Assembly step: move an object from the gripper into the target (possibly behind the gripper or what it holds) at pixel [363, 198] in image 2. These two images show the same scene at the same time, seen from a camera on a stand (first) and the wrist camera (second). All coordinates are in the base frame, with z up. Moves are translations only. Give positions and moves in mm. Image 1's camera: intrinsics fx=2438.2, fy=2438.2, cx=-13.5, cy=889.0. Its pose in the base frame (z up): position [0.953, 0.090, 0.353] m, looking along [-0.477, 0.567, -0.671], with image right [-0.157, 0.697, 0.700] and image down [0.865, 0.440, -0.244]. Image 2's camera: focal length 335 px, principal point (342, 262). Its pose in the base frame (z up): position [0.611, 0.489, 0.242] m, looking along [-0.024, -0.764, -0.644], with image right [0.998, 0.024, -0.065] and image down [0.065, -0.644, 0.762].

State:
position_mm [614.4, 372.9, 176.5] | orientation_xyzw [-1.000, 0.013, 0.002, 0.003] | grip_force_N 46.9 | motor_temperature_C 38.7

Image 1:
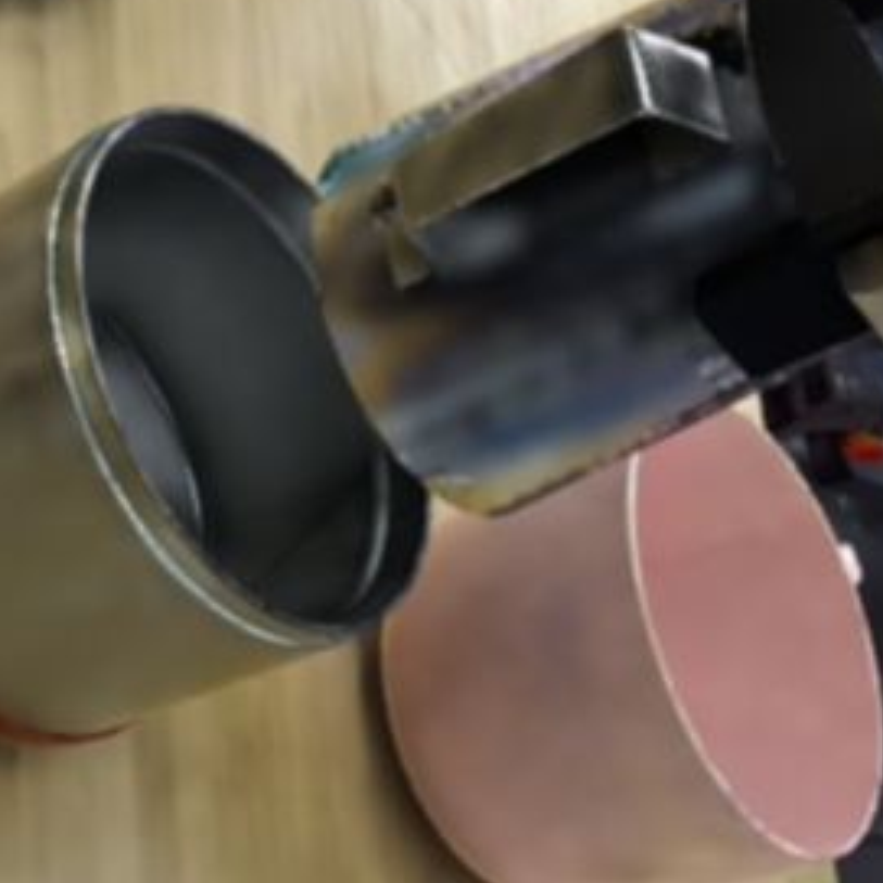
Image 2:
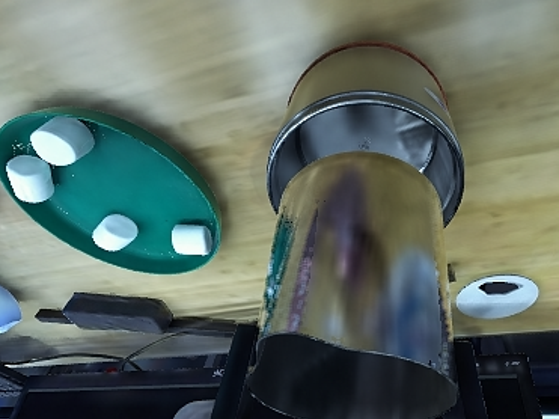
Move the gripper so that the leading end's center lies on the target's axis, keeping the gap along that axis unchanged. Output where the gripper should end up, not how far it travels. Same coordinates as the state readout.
[616.3, 362.0, 176.5]
